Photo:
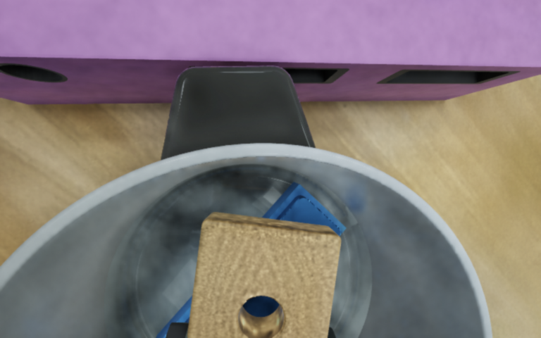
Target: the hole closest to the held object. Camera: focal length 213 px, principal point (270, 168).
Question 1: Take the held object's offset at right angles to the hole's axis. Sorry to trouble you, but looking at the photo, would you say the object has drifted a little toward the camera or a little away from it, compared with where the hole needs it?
toward
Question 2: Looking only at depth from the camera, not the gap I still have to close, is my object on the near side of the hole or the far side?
It's on the near side.
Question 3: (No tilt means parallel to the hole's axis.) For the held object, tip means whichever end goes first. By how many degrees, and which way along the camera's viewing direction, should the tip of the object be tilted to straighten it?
3° toward the camera
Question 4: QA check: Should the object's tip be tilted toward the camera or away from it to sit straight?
The tip should be tilted 3° toward the camera.
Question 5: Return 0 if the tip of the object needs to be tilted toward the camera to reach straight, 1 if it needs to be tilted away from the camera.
0
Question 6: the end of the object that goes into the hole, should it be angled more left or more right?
left
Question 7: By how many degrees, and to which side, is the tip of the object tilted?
11° to the right
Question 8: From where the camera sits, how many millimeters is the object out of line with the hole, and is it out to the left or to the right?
1.6 mm, to the left
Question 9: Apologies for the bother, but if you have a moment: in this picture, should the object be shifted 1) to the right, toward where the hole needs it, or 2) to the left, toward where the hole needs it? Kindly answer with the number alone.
1
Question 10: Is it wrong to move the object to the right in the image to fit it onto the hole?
No
